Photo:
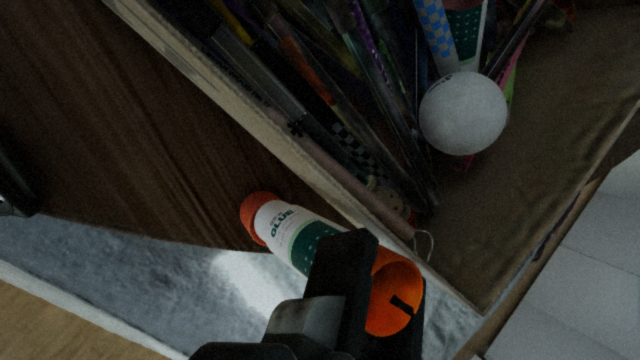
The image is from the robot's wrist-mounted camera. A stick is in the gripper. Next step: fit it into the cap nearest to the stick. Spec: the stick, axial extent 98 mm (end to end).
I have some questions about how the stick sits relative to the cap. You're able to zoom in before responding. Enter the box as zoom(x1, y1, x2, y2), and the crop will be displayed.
zoom(250, 180, 360, 290)
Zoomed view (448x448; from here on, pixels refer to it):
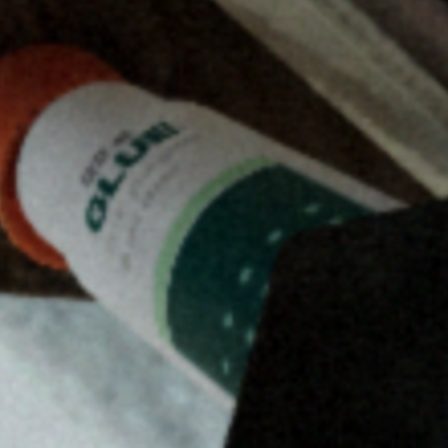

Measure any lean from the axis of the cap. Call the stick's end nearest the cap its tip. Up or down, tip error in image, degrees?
Down 4°

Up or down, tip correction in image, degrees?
Up 4°

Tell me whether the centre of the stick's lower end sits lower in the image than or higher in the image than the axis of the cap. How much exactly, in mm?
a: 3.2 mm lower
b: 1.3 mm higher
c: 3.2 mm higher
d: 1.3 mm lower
c

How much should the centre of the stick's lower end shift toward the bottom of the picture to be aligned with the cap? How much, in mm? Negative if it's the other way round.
3.2

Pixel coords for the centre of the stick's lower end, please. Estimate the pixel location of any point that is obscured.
x=101, y=168

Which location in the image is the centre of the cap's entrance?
x=91, y=179

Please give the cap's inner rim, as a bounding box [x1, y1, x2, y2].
[5, 95, 174, 262]

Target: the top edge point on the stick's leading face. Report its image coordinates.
x=96, y=82

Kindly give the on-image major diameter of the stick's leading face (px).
179 px

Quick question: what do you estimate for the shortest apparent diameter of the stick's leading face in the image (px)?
157 px

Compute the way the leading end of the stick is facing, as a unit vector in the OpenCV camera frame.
[-0.48, -0.15, 0.87]

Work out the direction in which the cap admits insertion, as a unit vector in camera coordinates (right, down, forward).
[-0.41, -0.23, 0.88]

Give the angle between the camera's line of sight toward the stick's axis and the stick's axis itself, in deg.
27 degrees

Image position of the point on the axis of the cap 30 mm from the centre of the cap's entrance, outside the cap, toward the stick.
x=167, y=263

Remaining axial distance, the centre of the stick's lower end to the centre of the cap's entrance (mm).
4.5 mm

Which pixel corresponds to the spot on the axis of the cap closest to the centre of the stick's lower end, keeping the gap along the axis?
x=102, y=190

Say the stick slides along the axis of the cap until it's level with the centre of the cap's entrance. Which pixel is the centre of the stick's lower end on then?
x=91, y=157

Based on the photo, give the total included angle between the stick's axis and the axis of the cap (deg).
6 degrees
